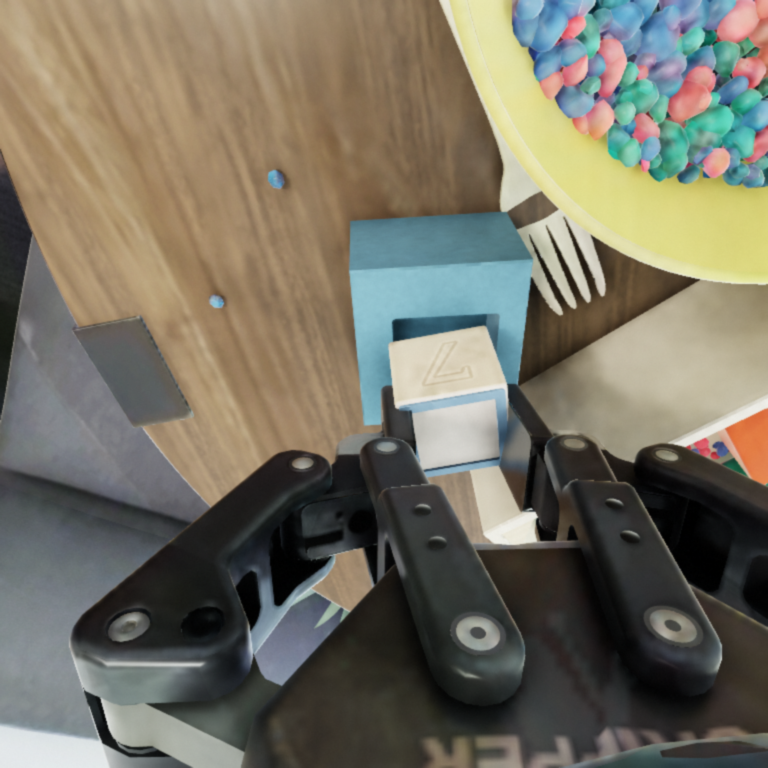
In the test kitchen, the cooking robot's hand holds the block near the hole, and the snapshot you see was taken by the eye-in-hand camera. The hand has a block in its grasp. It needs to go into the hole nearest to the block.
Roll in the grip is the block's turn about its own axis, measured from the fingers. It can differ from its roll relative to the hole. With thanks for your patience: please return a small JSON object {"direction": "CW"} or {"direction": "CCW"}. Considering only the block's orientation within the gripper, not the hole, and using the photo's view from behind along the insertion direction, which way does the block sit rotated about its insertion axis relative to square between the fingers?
{"direction": "CCW"}

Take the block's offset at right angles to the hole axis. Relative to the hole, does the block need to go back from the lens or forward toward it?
Back from the lens, 0.7 mm.

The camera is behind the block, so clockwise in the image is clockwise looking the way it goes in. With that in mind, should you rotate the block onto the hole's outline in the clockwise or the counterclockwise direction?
Rotate it in the clockwise direction.

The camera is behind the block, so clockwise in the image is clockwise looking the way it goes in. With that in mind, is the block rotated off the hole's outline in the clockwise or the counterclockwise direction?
It's rotated off in the counterclockwise direction.

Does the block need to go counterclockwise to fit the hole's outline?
No

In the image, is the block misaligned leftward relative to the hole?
Yes

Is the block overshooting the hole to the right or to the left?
left
